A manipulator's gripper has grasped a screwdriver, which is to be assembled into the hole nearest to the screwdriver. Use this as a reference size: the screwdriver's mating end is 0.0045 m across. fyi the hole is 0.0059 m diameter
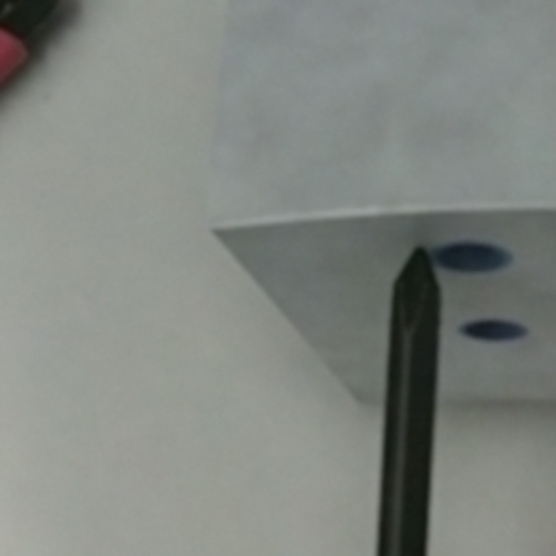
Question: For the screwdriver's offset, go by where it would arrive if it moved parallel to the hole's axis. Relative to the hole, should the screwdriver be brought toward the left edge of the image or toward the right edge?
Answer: It should be brought toward the right edge.
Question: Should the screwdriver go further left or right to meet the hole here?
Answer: right
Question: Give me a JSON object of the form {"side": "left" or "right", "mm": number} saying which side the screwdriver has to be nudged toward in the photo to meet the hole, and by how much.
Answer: {"side": "right", "mm": 4.3}
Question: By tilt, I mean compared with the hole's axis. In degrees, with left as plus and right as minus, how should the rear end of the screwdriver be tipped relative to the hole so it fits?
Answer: -1.8°
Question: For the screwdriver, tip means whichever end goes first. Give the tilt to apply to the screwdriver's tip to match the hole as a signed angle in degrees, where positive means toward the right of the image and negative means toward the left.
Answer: -1.8°
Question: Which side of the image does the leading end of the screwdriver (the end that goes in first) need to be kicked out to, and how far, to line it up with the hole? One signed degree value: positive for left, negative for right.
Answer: 1.8°
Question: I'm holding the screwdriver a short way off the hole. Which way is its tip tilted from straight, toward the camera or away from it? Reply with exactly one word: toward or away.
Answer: toward
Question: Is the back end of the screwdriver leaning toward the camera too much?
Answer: No
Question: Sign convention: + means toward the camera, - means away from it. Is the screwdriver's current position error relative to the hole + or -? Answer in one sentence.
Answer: The error is +.
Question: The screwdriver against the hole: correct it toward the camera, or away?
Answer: away
